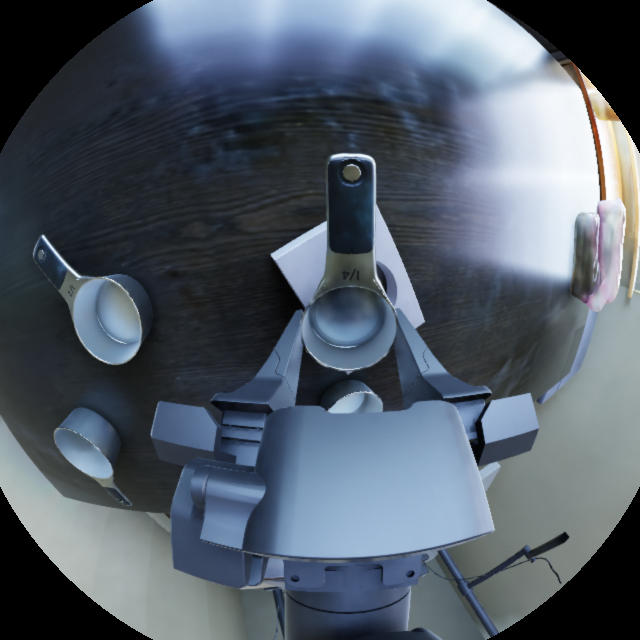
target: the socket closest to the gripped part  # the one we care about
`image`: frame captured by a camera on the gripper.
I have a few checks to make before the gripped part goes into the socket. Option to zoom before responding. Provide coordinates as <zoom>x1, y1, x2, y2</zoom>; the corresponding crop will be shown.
<zoom>250, 190, 480, 420</zoom>
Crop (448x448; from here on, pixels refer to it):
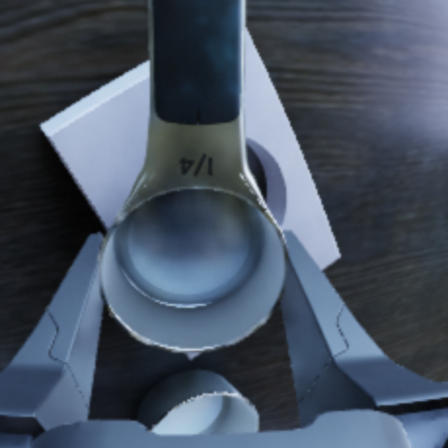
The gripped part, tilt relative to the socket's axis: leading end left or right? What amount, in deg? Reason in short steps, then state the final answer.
Leading end at (189, 240)
20 mm back along its center line: (193, 268)
If it were straight, that would be at (210, 261)
The difference has a component of 16.3 px left
At about 2.96 px/mm, that's 16.3 / 2.96 = 5.5 mm
Its tail end leans asin(5.5 / 20) = 16° that way, so its leading end points right
=> right, 16°
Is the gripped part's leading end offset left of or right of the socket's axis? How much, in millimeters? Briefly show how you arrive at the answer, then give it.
Leading end at (189, 240), socket at (222, 208)
Gap along the axis ≈ 13.9 mm
Pushed straight in, it lands at (176, 229)
Its miss has a component of 45.4 px left
Scale that way ≈ 2.44 px/mm
Offset = 45.4 / 2.44 = 18.6 mm
=> left, 18.6 mm
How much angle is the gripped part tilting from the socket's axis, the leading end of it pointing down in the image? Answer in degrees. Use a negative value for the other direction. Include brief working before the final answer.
Leading end at (189, 240)
20 mm back along its center line: (193, 268)
If it were straight, that would be at (210, 261)
The difference has a component of 6.6 px down in the image
At about 2.95 px/mm, that's 6.6 / 2.95 = 2.2 mm
Its tail end leans asin(2.2 / 20) = 6° that way, so its leading end points up in the image
=> -6
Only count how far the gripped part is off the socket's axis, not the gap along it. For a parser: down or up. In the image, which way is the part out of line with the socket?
down
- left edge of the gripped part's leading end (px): (112, 237)
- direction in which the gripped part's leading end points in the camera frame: [0.04, -0.45, 0.89]
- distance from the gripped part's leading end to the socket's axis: 19.9 mm
